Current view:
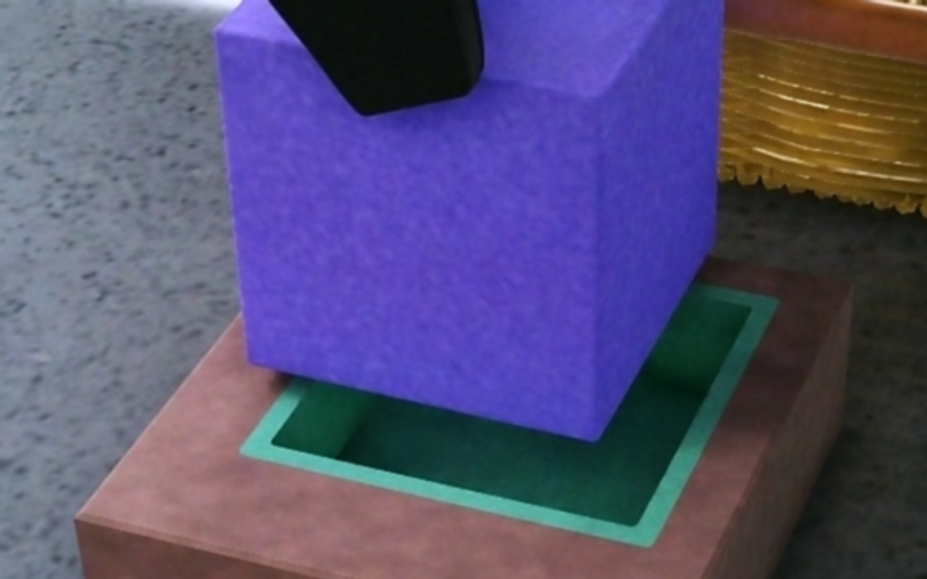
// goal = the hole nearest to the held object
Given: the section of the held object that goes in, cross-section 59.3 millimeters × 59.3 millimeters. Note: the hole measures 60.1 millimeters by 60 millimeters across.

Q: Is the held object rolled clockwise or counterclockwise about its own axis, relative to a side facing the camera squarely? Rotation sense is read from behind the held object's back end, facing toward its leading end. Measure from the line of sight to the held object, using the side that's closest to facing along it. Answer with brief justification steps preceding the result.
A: Across its leading end, its midline runs from (323, 268) to (660, 338)
Square to the camera, that would run from (306, 307) to (669, 297)
So it's rolled about 23° clockwise
Answer: Clockwise
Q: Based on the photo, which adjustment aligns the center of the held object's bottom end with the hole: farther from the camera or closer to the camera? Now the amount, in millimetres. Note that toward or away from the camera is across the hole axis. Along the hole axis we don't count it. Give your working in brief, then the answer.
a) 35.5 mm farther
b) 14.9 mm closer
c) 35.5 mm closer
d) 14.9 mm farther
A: Leading end at (488, 302), hole at (518, 373)
Gap along the axis ≈ 3.6 mm
Pushed straight in, it lands at (488, 320)
Its miss has a component of 54.0 px farther from the camera
Scale that way ≈ 3.62 px/mm
Offset = 54.0 / 3.62 = 14.9 mm
Answer: b
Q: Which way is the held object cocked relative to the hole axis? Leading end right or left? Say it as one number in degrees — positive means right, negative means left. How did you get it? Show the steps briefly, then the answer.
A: Leading end at (488, 302)
50 mm back along its center line: (481, 27)
If it were straight, that would be at (477, 27)
The difference has a component of 3.5 px right
At about 6.66 px/mm, that's 3.5 / 6.66 = 0.5 mm
Its back end leans asin(0.5 / 50) = 1° that way, so its leading end points left
Answer: -1
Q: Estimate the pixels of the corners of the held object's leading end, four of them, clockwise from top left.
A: (394, 179), (717, 242), (597, 445), (245, 366)
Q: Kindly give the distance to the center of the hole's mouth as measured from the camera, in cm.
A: 39.1 cm
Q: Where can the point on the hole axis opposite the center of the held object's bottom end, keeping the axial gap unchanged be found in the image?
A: (518, 355)
